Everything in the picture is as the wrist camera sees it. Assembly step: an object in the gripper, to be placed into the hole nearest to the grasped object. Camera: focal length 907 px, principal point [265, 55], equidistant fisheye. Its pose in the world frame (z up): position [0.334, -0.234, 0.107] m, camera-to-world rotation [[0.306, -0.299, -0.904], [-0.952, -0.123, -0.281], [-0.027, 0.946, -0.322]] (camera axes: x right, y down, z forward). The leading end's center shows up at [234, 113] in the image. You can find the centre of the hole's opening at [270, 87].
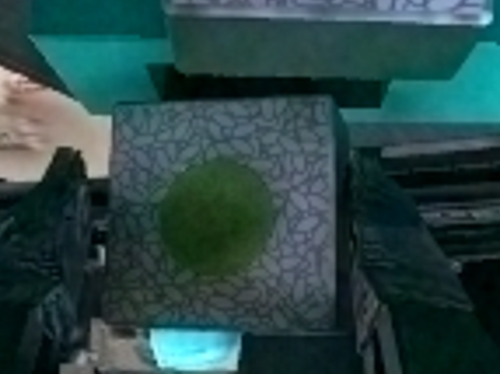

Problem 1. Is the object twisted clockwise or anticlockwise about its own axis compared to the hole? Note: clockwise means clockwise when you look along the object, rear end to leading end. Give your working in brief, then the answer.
Across its leading end, its midline runs from [133, 116] to [342, 109]
Matched to the hole, that would run from [128, 111] to [342, 114]
So it's rolled about 11° anticlockwise
=> anticlockwise
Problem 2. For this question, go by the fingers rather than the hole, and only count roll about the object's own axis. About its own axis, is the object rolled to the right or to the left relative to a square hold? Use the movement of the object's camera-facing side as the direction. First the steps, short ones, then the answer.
Across its leading end, its midline runs from [133, 116] to [342, 109]
Square in the fingers, that would run from [127, 110] to [342, 115]
So it's rolled about 13° to the left
=> left
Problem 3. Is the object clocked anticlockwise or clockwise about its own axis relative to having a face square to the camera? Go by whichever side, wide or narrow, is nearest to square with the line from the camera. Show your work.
Across its leading end, its midline runs from [133, 116] to [342, 109]
Square to the camera, that would run from [127, 109] to [342, 116]
So it's rolled about 14° anticlockwise
=> anticlockwise
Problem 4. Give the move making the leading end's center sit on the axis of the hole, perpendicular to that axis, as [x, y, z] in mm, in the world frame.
[5.5, -4.5, 0.0]
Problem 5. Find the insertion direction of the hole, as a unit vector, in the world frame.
[0.00, 0.00, -1.00]
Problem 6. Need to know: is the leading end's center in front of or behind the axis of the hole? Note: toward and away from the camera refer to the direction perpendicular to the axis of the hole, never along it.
behind
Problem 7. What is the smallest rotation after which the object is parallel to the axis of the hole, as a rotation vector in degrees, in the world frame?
[-1, 0, 0]
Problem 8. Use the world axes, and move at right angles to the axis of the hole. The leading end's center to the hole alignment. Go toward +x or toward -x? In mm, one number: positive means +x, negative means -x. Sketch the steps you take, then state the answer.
Move to the right ≈ 5.9 mm, along [0.28, -0.96, 0.00]
Move away from the viewer ≈ -4.0 mm, along [-0.96, -0.28, 0.00]
x: 5.9 × 0.28 + -4.0 × -0.96 = 5.5 mm
=> 5.5
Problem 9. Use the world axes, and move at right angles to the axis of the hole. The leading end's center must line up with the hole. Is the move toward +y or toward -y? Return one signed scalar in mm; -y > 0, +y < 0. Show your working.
Move to the right ≈ 5.9 mm, along [0.28, -0.96, 0.00]
Move away from the viewer ≈ -4.0 mm, along [-0.96, -0.28, 0.00]
y: 5.9 × -0.96 + -4.0 × -0.28 = -4.5 mm
=> 4.5
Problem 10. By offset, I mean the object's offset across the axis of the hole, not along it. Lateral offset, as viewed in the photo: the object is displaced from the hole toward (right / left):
Left
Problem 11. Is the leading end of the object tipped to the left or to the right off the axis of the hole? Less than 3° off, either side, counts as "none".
none
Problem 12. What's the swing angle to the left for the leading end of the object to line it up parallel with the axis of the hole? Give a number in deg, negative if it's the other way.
0
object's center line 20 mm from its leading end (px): [231, 230]
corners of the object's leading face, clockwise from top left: [111, 100], [333, 92], [349, 124], [152, 130]
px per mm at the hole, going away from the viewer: 1.7
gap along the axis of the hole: 3.6 mm
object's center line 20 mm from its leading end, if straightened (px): [230, 230]
